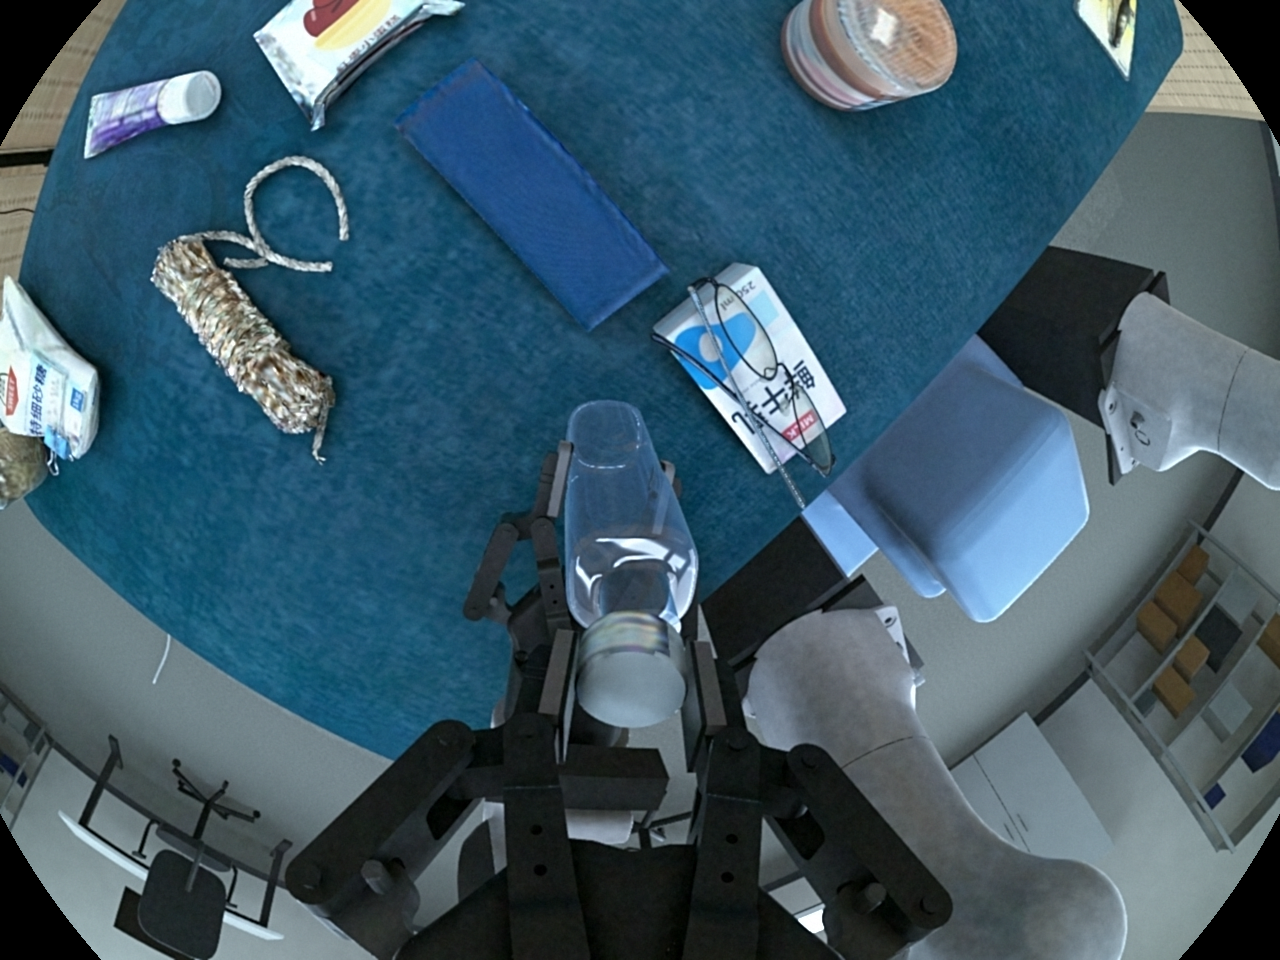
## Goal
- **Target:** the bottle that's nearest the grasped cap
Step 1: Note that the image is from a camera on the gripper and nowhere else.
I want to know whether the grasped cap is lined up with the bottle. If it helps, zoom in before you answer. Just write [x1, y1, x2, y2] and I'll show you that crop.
[520, 560, 730, 770]
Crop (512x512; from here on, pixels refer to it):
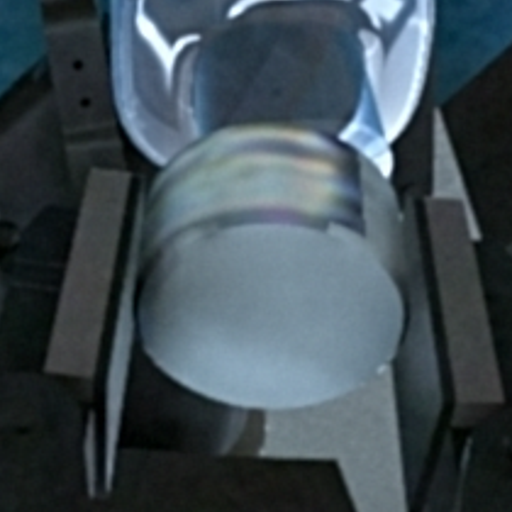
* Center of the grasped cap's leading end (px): (271, 225)
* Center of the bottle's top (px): (298, 192)
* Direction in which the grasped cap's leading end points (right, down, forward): [-0.01, -0.37, 0.93]
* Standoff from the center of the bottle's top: 5.6 mm
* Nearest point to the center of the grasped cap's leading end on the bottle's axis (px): (303, 221)
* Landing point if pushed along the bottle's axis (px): (267, 195)
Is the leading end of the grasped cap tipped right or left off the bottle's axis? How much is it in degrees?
Right, 5.8 degrees
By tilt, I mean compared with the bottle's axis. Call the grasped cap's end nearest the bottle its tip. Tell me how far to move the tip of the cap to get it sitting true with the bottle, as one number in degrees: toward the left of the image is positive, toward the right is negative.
5.8°
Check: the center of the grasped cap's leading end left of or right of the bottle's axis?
Left
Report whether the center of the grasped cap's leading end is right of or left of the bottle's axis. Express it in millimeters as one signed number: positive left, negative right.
+4.2
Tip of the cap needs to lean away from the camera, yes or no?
No
